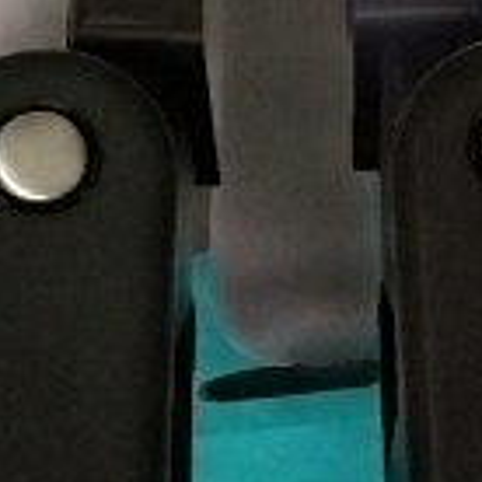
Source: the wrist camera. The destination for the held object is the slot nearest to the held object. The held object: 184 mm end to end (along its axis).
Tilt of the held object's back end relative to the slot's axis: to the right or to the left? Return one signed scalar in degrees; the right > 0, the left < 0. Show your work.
Leading end at (301, 360)
30 mm back along its center line: (291, 164)
If it were straight, that would be at (194, 196)
The difference has a component of 96.6 px to the right
At about 12.3 px/mm, that's 96.6 / 12.3 = 7.9 mm
Its back end leans asin(7.9 / 30) = 15° that way, so its leading end points to the left
Answer: 15

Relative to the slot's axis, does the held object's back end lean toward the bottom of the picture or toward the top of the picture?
Up

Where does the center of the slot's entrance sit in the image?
(291, 378)

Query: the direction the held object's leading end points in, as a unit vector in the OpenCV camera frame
[0.13, 0.67, 0.73]

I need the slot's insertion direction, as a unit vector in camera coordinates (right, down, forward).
[0.39, 0.58, 0.71]

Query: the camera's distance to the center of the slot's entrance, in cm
19.9 cm

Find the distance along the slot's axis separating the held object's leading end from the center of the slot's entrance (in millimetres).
3.2 mm

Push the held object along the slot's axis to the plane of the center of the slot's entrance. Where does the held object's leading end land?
(311, 375)
